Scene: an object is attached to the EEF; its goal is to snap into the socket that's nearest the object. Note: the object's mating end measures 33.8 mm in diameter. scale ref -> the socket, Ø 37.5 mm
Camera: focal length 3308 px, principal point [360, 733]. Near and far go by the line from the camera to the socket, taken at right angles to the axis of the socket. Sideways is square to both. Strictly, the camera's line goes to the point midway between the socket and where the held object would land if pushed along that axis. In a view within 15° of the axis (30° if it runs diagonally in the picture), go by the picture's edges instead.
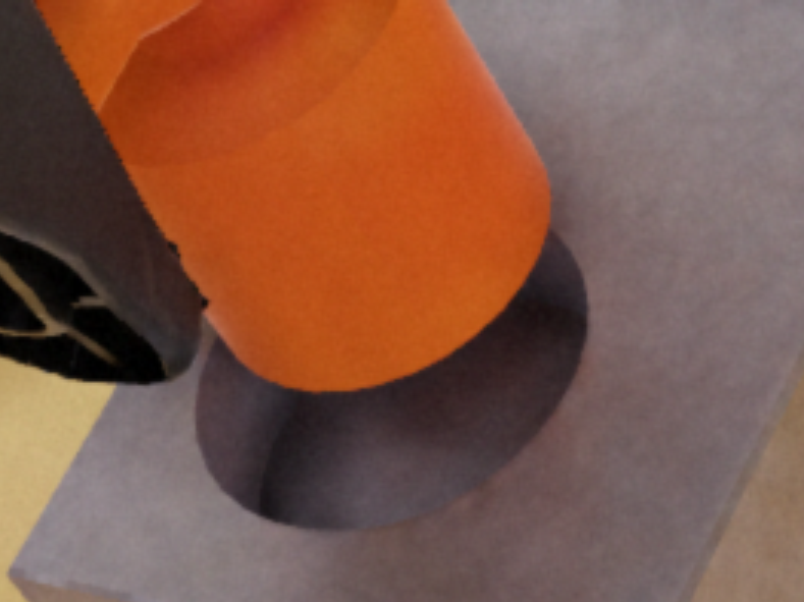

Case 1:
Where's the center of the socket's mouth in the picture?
[387, 359]

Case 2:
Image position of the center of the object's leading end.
[379, 245]

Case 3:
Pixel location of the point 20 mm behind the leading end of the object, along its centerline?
[290, 97]

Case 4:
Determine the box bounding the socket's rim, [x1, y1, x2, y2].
[196, 198, 587, 529]

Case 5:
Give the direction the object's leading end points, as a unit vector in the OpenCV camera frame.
[0.38, 0.52, 0.76]

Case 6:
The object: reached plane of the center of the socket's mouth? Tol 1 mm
yes

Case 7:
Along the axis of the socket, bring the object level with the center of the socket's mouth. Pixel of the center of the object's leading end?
[380, 247]

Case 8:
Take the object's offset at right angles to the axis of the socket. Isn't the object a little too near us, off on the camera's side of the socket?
No

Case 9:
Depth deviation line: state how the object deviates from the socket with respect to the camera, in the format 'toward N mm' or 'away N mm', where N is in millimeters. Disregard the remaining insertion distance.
away 13 mm

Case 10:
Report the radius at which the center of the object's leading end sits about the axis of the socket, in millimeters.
14
